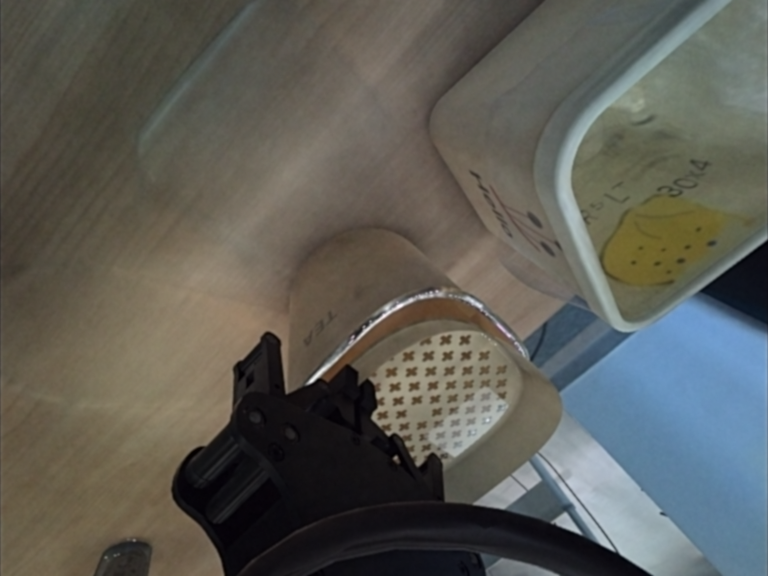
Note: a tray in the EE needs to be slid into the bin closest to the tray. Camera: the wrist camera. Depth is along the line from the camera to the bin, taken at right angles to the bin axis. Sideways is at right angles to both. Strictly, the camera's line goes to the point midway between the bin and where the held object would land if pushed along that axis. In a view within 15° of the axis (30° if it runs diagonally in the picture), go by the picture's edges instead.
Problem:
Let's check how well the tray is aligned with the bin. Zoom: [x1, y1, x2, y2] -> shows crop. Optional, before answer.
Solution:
[240, 126, 690, 576]
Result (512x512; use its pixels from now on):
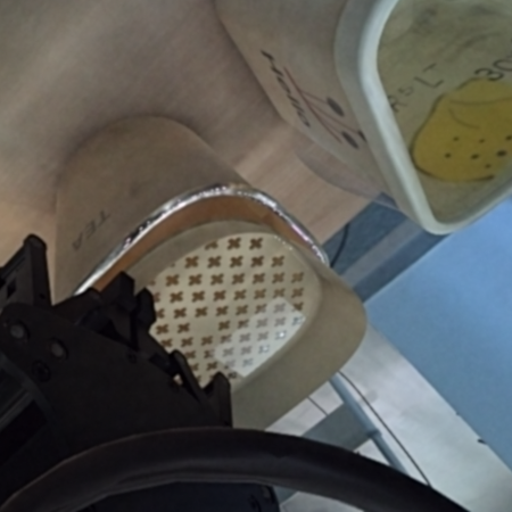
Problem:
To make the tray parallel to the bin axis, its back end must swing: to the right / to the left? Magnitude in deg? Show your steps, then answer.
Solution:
Leading end at (203, 324)
20 mm back along its center line: (216, 357)
If it were straight, that would be at (219, 357)
The difference has a component of 1.9 px to the left
At about 2.13 px/mm, that's 1.9 / 2.13 = 0.9 mm
Its back end leans asin(0.9 / 20) = 3° that way, so its leading end points to the right
=> Right, 3°
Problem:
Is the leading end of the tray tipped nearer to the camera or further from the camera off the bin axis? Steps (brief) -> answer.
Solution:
Leading end at (203, 324)
20 mm back along its center line: (216, 357)
If it were straight, that would be at (219, 357)
The difference has a component of 1.2 px nearer to the camera
At about 1.18 px/mm, that's 1.2 / 1.18 = 1.0 mm
Its back end leans asin(1.0 / 20) = 3° that way, so its leading end points further from the camera
=> Further
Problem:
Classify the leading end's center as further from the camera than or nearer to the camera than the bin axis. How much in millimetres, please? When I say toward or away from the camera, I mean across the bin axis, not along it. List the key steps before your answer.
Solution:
Leading end at (203, 324), bin at (201, 316)
Gap along the axis ≈ 9.5 mm
Pushed straight in, it lands at (196, 310)
Its miss has a component of 7.5 px nearer to the camera
Scale that way ≈ 1.17 px/mm
Offset = 7.5 / 1.17 = 6.4 mm
=> Nearer, 6.4 mm
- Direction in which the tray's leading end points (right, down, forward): [-0.24, -0.47, 0.85]
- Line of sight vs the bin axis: 54°
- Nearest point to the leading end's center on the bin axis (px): (208, 330)
